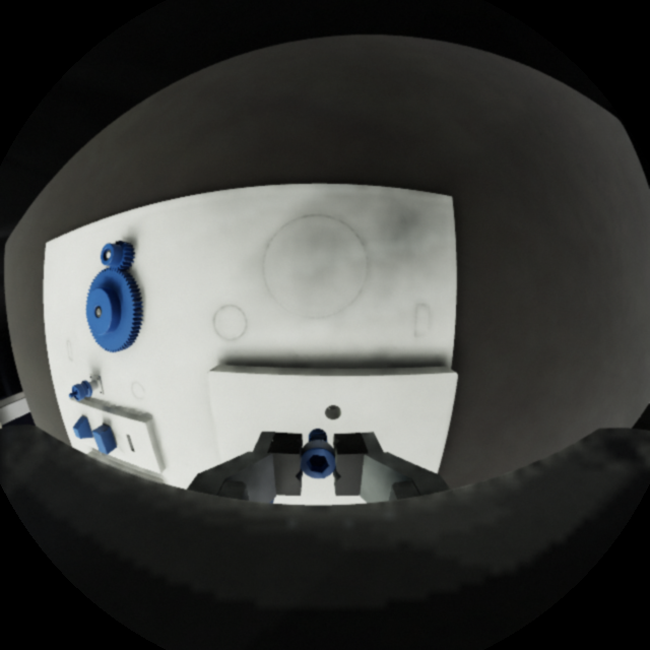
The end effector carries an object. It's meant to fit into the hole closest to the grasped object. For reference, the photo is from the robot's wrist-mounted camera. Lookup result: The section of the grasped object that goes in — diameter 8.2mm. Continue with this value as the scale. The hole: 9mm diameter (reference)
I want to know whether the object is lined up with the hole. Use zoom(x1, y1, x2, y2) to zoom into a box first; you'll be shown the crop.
zoom(250, 340, 380, 470)
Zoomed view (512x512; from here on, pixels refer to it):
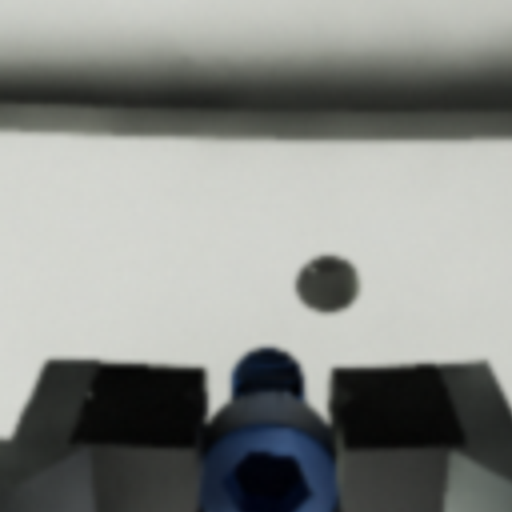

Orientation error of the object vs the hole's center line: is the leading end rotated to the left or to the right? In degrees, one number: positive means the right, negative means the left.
-1

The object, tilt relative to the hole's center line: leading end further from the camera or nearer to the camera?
Further

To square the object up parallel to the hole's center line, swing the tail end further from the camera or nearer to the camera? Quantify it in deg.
12° further

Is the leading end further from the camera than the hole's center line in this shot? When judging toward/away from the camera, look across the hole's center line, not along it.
No

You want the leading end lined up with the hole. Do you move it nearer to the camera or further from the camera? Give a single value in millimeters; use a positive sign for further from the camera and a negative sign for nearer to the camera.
3.6

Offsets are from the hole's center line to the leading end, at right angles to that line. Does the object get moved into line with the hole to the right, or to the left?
right

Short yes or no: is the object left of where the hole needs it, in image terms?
Yes
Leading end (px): (267, 379)
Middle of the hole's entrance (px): (328, 285)
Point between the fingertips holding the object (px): (267, 422)
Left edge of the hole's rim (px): (296, 285)
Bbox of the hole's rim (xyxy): [297, 257, 359, 312]
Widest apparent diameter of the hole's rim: 63 px
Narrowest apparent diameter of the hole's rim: 54 px
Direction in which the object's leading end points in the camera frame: [-0.02, 0.09, 1.00]
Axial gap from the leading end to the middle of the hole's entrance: 31.7 mm
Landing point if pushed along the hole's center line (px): (273, 263)
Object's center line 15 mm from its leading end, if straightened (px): (263, 455)
